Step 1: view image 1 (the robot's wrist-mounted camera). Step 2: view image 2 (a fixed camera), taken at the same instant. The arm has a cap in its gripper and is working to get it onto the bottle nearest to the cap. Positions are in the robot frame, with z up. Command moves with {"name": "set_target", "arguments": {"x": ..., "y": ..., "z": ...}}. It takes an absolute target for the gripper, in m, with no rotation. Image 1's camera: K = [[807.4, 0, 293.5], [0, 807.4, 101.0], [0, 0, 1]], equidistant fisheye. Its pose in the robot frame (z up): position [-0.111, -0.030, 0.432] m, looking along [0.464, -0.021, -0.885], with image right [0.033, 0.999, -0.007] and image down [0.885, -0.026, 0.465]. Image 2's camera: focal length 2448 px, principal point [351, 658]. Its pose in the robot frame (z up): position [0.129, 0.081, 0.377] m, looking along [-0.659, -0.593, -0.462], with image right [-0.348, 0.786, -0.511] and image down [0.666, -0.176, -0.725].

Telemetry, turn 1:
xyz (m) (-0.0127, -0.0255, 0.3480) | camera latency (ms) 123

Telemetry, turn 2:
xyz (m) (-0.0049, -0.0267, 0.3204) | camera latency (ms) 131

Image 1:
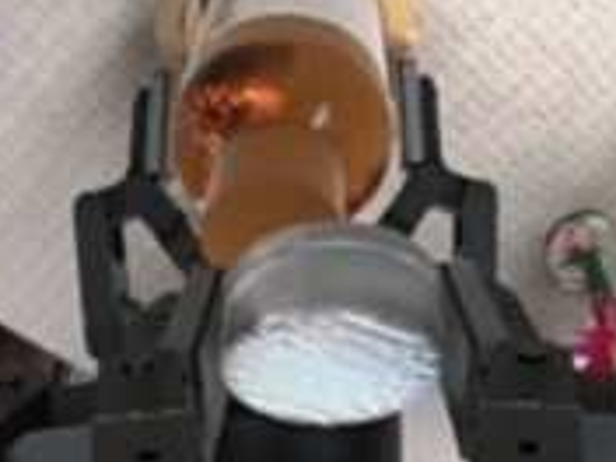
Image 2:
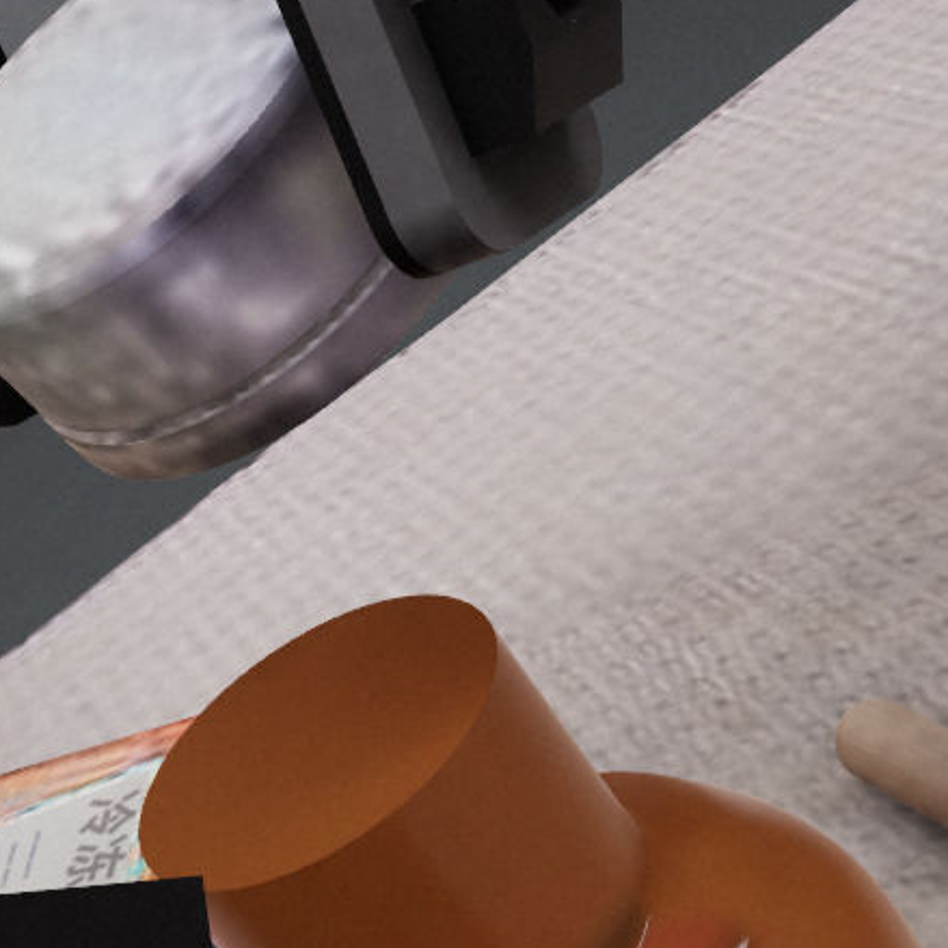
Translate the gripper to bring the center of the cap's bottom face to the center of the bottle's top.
{"name": "set_target", "arguments": {"x": 0.0082, "y": -0.0398, "z": 0.2864}}
